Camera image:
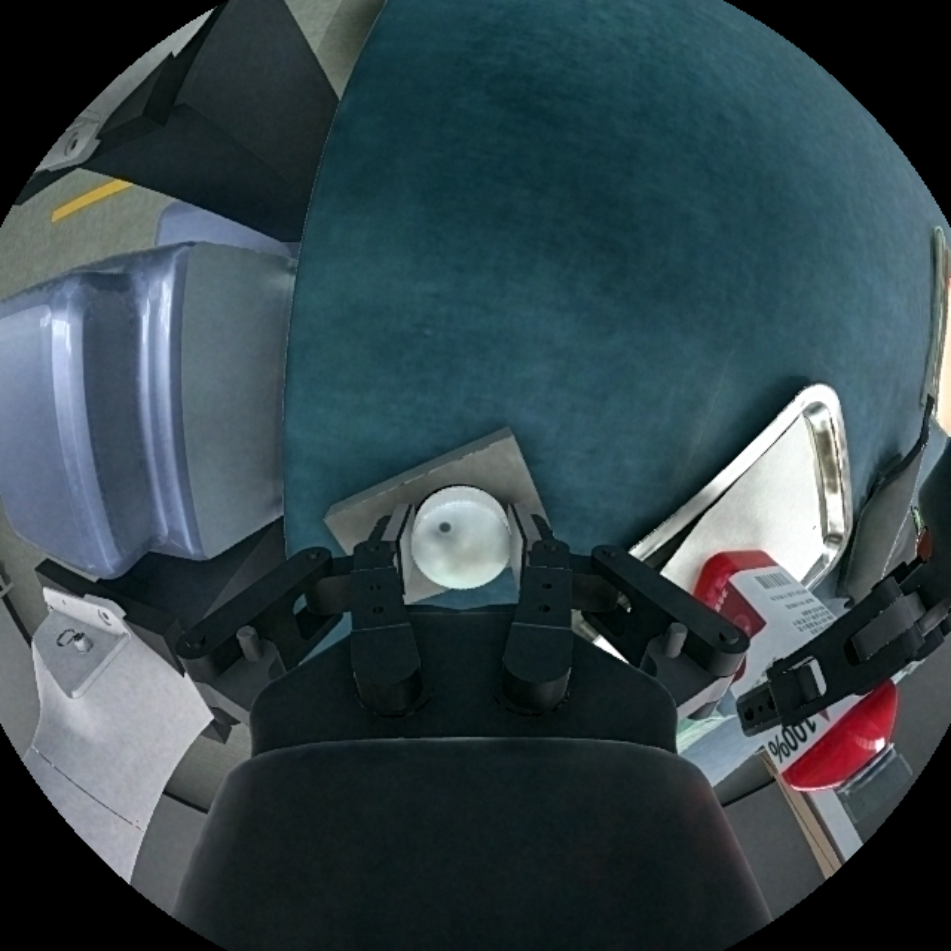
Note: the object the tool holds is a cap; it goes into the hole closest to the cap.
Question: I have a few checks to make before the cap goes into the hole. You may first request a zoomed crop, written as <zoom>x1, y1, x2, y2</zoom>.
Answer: <zoom>360, 430, 520, 590</zoom>
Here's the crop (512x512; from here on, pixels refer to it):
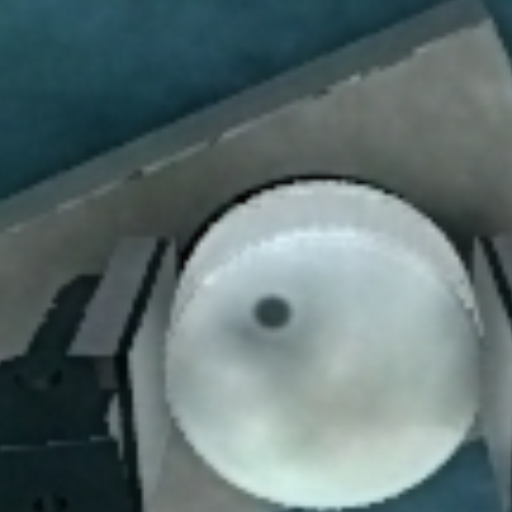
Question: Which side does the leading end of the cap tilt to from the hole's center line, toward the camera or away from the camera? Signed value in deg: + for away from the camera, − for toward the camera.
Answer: 4.6
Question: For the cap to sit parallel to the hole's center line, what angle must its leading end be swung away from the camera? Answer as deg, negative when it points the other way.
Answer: -4.6
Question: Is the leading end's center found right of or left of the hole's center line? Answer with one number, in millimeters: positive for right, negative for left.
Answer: 0.6
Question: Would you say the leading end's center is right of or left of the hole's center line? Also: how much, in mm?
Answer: Right, 0.6 mm
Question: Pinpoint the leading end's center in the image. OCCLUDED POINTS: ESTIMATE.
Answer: (324, 319)
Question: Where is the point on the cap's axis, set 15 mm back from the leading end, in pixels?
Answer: (325, 370)
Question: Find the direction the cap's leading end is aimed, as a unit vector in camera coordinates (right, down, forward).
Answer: [-0.05, -0.30, 0.95]
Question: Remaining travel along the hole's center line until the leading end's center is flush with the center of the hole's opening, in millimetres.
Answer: 2.7 mm
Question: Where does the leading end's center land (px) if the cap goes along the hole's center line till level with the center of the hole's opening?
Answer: (323, 309)
